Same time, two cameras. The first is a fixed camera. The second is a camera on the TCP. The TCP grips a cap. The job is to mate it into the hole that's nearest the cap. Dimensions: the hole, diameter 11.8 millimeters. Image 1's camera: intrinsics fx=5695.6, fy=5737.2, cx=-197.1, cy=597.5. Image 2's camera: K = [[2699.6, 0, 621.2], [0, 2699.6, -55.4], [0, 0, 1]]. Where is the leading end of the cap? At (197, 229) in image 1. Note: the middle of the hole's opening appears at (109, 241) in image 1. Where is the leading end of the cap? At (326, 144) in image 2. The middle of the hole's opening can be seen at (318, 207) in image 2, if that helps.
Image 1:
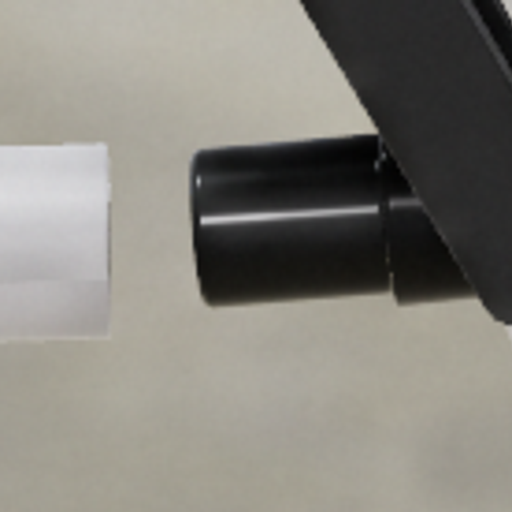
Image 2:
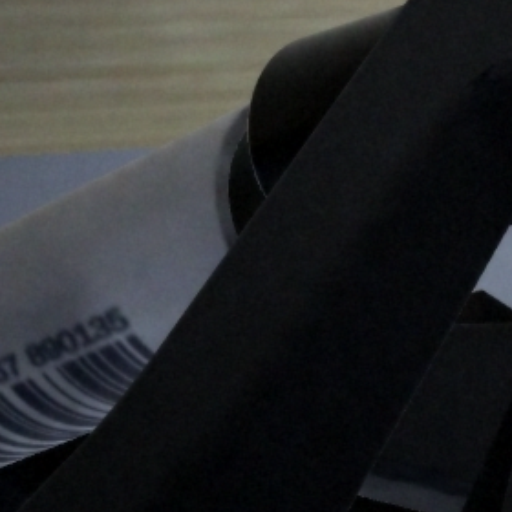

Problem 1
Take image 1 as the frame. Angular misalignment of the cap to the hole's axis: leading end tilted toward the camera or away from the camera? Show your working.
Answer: If it were straight, the cap would be seen about 90° from end-on
It's seen about 85° from end-on
Its back end leans 90 - 85 = 5° toward the camera, so its leading end points away from the camera
Answer: away
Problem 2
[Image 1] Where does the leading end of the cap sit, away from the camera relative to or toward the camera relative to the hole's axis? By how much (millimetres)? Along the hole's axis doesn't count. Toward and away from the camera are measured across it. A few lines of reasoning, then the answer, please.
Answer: Image 1: leading end at (197, 229), hole at (109, 241)
Image 2: leading end at (326, 144), hole at (318, 207)
Let g be the gap along the axis, d the offset away from image 1's camera, and s the offset downward in image 1
s ≈ -0.7 mm
In image 1 it looks 6.5 mm out along the axis: 1.0 g + 0.01 d = 6.5
In image 2 it looks -2.9 mm across the axis (down is positive): -0.77 d - 0.64 s = -2.9
Solving: g = 6.5 mm, d = 4.3 mm
Answer: 4.3 mm away
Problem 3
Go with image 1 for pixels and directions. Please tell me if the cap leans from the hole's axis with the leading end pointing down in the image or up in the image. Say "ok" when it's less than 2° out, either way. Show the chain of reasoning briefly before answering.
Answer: Leading end at (197, 229)
10 mm back along its center line: (333, 218)
If it were straight, that would be at (334, 226)
The difference has a component of 8.4 px up in the image
At about 13.74 px/mm, that's 8.4 / 13.74 = 0.6 mm
Its back end leans asin(0.6 / 10) = 3° that way, so its leading end points down in the image
Answer: down
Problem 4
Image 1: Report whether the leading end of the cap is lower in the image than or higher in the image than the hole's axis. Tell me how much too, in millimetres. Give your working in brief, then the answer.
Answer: Leading end at (197, 229), hole at (109, 241)
Gap along the axis ≈ 6.5 mm
Pushed straight in, it lands at (109, 231)
Its miss has a component of 9.7 px up in the image
Scale that way ≈ 13.76 px/mm
Offset = 9.7 / 13.76 = 0.7 mm
Answer: 0.7 mm higher
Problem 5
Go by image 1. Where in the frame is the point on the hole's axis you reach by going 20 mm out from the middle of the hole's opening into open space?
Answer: (384, 235)
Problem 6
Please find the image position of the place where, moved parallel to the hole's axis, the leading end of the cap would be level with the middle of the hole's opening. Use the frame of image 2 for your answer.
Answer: (255, 178)
